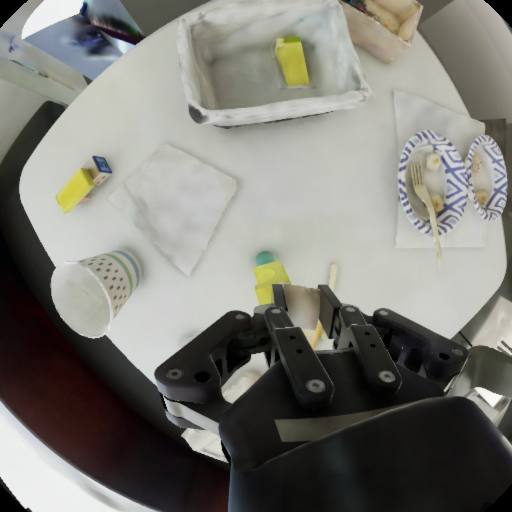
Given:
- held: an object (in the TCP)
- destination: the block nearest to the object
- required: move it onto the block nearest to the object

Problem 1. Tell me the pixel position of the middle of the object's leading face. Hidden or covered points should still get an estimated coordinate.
(293, 302)
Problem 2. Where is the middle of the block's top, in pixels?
(276, 301)
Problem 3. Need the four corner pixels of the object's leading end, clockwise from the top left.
(279, 281), (313, 288), (306, 322), (272, 316)
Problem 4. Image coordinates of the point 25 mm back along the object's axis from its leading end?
(299, 306)
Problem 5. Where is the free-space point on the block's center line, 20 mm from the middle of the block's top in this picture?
(279, 312)
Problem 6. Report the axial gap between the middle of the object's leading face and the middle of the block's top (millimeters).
8.1 mm
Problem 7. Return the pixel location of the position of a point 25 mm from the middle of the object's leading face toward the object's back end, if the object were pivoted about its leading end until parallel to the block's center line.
(299, 318)
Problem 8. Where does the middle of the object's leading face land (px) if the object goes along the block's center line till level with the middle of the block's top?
(291, 298)
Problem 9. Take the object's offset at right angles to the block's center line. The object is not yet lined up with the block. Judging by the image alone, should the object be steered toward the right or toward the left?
Toward the left
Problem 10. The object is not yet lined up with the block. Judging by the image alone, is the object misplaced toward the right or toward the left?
Toward the right
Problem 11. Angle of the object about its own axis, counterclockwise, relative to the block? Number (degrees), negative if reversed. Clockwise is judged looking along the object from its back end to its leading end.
-27.2
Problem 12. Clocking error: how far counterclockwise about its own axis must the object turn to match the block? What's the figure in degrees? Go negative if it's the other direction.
+27.2
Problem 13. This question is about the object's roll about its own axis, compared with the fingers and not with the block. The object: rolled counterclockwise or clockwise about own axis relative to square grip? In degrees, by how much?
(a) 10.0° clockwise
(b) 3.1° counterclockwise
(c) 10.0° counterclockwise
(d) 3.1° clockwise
a
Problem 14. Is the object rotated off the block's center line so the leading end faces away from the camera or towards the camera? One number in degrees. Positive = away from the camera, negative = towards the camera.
+18.2
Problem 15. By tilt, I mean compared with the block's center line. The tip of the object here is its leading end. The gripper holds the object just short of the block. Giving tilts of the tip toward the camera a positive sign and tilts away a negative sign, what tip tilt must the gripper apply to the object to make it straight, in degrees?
+18.2°
